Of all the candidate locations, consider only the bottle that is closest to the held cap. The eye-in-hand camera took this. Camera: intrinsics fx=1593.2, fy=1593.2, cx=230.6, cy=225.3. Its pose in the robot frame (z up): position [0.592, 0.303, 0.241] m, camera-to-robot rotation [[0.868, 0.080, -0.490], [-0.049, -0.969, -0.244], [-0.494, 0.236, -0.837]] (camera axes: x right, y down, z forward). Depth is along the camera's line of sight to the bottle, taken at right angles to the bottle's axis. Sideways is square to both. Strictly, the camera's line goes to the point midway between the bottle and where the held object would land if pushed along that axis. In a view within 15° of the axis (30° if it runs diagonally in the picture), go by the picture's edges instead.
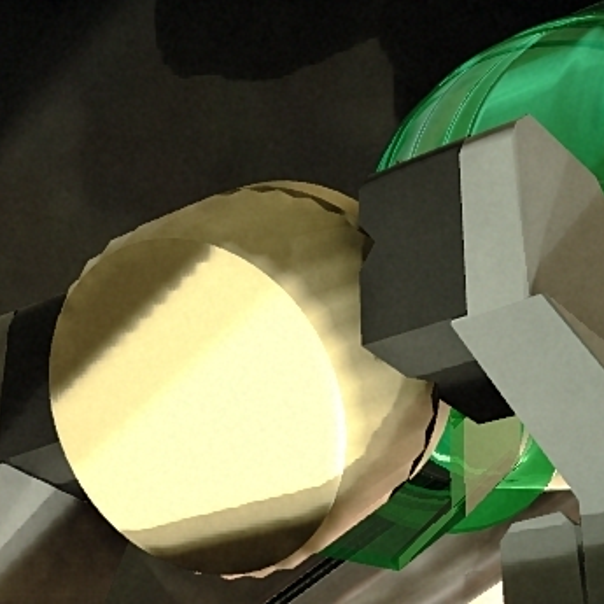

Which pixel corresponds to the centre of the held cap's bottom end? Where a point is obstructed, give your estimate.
(297, 347)
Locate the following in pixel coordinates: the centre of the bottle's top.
(349, 449)
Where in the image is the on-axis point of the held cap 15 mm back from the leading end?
(210, 396)
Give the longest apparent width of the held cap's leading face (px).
342 px
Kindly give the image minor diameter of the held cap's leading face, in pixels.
285 px
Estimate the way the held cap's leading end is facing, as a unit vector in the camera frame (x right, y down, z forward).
[0.51, -0.20, 0.84]
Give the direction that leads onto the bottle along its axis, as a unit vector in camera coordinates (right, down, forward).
[0.49, -0.24, 0.84]
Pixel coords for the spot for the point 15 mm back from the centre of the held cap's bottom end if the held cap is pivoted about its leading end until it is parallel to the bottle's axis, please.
(213, 403)
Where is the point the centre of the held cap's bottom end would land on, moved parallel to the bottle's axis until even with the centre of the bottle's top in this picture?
(345, 316)
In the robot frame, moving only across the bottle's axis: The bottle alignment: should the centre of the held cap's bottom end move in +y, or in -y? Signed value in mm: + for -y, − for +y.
13.5
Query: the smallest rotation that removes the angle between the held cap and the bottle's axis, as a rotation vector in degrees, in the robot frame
[2, 1, 0]
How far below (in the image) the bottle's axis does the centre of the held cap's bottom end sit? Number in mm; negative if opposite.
-10.4
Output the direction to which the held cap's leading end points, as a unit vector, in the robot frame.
[0.02, -0.04, -1.00]
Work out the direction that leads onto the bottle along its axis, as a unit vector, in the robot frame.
[0.00, 0.00, -1.00]
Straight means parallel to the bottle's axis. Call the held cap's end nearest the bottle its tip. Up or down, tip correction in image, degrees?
Up 2°
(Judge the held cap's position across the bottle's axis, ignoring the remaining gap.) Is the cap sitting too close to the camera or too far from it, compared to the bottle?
Too close
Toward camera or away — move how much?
8.6 mm away from the camera.
